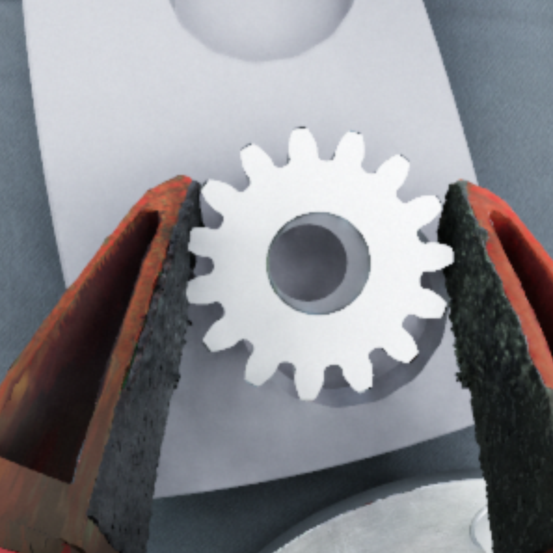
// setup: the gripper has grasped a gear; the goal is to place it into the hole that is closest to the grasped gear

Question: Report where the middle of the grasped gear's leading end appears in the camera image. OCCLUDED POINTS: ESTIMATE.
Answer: (308, 262)
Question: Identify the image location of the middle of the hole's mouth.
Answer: (345, 305)
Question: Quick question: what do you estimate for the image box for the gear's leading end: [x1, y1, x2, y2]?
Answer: [198, 155, 416, 370]
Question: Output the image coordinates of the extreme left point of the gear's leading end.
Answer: (197, 262)
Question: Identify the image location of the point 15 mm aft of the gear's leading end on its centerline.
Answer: (313, 263)
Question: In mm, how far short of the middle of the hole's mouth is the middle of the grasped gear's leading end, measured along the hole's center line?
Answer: Hard to tell when looking along the axis: probably 5 to 19 mm. A side view would settle it.
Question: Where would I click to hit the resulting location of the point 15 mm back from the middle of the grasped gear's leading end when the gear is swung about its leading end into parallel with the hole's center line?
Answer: (313, 268)
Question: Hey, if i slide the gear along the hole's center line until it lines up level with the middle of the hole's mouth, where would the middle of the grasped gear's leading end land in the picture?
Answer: (304, 259)
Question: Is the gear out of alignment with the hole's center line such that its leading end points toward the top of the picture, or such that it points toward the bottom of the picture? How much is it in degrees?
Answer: 3.5° down
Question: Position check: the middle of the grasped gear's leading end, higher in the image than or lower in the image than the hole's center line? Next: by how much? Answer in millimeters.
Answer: 10.3 mm higher
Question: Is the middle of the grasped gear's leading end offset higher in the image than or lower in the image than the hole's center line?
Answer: Higher
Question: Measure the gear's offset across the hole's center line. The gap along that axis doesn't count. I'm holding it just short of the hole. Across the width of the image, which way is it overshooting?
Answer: To the left.
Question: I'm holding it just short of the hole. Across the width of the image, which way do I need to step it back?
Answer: To the right.
